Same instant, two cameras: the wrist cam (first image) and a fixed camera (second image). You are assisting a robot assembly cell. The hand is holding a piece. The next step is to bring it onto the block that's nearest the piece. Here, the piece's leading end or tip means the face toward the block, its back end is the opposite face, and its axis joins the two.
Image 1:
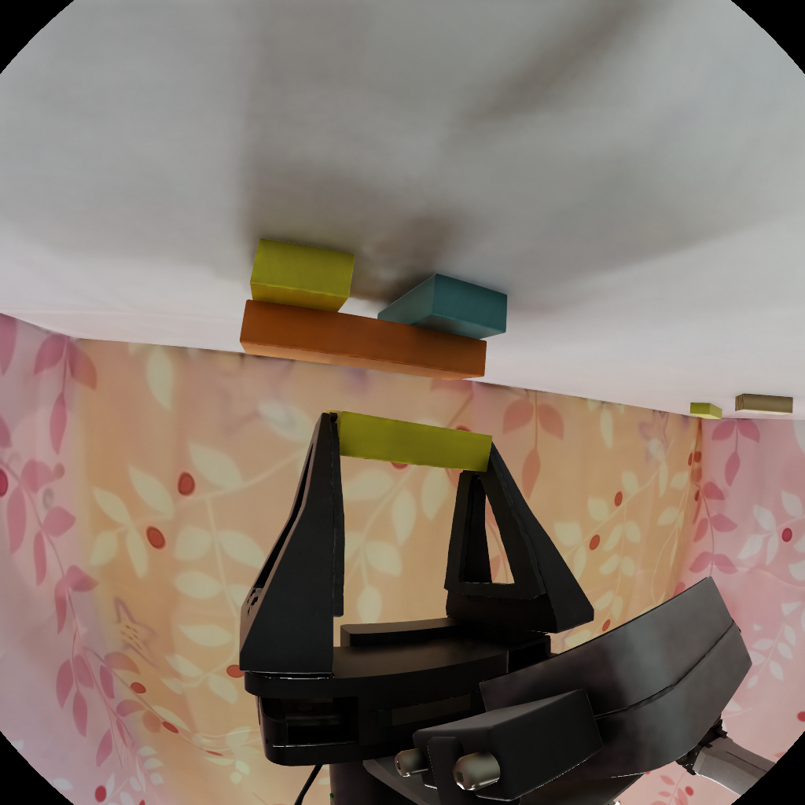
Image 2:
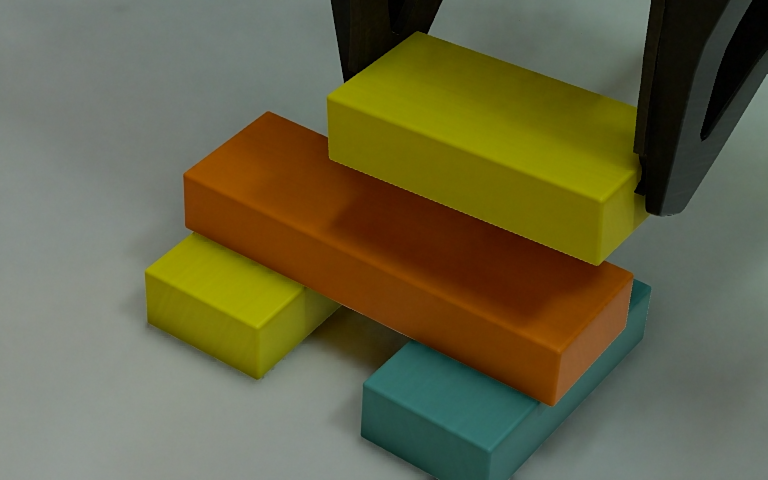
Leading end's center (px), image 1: [408, 422]
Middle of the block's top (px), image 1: [362, 363]
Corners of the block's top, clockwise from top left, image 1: [239, 342], [485, 376], [449, 380], [246, 354]
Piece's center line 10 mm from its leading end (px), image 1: [404, 448]
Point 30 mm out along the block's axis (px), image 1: [354, 444]
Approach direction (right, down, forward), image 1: [0.10, -0.99, 0.03]
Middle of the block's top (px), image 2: [402, 221]
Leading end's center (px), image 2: [501, 174]
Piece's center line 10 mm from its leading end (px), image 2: [502, 128]
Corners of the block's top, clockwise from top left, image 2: [181, 174], [269, 108], [635, 271], [558, 353]
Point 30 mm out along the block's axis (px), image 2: [410, 95]
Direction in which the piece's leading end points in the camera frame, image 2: [0.02, 0.80, 0.60]
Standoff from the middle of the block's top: 0.020 m
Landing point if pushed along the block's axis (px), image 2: [493, 256]
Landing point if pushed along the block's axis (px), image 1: [413, 370]
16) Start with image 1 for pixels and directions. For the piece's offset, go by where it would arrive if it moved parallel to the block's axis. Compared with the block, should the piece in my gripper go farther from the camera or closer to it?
It should go closer to the camera.
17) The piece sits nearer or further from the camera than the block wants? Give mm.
Further, 5 mm.
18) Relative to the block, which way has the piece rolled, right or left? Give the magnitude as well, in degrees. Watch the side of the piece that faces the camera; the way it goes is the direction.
Right, 1 degree
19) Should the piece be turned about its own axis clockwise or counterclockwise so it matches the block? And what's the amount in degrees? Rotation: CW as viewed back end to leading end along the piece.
Counterclockwise, 1 degree
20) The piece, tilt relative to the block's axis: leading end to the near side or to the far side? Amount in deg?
Far side, 1 degree
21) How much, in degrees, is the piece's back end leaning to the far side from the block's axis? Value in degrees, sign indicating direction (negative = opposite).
-1
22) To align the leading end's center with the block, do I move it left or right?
Left
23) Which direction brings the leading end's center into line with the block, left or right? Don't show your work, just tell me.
Left
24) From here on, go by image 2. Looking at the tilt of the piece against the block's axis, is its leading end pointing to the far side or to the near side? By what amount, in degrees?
Near side, 2 degrees
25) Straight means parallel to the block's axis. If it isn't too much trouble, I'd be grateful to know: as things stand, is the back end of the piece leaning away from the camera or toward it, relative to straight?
Away
